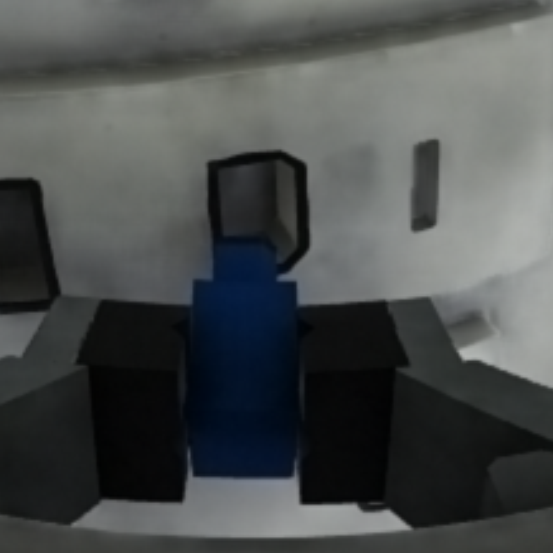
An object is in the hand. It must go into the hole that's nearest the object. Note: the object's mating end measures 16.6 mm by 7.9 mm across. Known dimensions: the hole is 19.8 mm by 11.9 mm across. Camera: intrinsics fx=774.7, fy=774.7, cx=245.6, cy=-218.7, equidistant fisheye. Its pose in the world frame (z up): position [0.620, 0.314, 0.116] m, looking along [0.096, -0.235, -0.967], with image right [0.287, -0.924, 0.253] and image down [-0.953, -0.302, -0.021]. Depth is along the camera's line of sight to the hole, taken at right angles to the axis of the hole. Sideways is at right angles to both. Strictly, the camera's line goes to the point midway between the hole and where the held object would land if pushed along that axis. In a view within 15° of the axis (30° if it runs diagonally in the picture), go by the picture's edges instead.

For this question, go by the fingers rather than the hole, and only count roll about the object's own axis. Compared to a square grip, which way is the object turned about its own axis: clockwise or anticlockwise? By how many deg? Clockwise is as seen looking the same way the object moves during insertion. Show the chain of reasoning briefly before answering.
Across its leading end, its midline runs from x=216, y=273 to x=275, y=274
Square in the fingers, that would run from x=216, y=273 to x=275, y=273
So it's rolled about 0°
So: 0°
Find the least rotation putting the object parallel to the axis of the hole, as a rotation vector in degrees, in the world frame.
[9, 22, 0]
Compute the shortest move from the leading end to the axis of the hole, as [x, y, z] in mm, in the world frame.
[2.3, -5.2, 0.0]
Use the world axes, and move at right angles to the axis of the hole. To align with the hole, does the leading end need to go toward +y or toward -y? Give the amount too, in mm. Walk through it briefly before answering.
Move to the right ≈ 5.5 mm, along [0.63, -0.77, 0.00]
Move away from the viewer ≈ 1.5 mm, along [-0.77, -0.63, 0.00]
y: 5.5 × -0.77 + 1.5 × -0.63 = -5.2 mm
So: 5.2 mm -y
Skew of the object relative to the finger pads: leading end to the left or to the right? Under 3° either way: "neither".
neither
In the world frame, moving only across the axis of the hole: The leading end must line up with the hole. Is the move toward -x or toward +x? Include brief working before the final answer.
Move to the right ≈ 5.5 mm, along [0.63, -0.77, 0.00]
Move away from the viewer ≈ 1.5 mm, along [-0.77, -0.63, 0.00]
x: 5.5 × 0.63 + 1.5 × -0.77 = 2.3 mm
So: +x
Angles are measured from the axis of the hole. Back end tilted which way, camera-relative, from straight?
Away from the camera.
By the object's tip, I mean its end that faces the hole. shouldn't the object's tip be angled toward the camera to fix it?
no
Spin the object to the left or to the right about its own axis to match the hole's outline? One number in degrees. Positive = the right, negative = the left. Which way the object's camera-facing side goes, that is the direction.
-1
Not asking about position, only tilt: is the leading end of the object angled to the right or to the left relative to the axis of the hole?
right
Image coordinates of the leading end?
x=245, y=273
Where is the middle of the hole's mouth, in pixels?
x=260, y=218
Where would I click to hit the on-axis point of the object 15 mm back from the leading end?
x=244, y=366
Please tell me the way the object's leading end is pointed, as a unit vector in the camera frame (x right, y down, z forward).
[0.01, -0.30, 0.96]
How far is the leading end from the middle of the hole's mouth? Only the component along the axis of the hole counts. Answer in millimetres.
13.2 mm
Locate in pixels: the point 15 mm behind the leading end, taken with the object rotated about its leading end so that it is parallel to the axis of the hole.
x=278, y=339
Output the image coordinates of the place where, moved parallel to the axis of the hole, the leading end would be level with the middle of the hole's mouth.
x=223, y=226
